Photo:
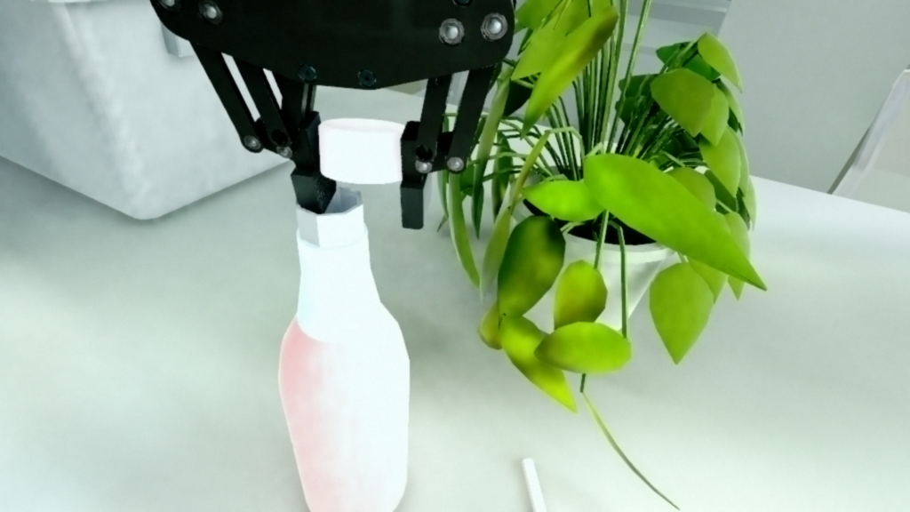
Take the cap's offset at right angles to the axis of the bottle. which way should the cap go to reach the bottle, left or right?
left
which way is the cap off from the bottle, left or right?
right
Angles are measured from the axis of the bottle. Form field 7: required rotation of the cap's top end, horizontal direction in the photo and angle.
Left, 3°
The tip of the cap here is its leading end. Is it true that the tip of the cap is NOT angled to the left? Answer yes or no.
no
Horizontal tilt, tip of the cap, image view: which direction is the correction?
Right
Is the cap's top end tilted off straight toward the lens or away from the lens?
Away from the lens, 10 degrees.
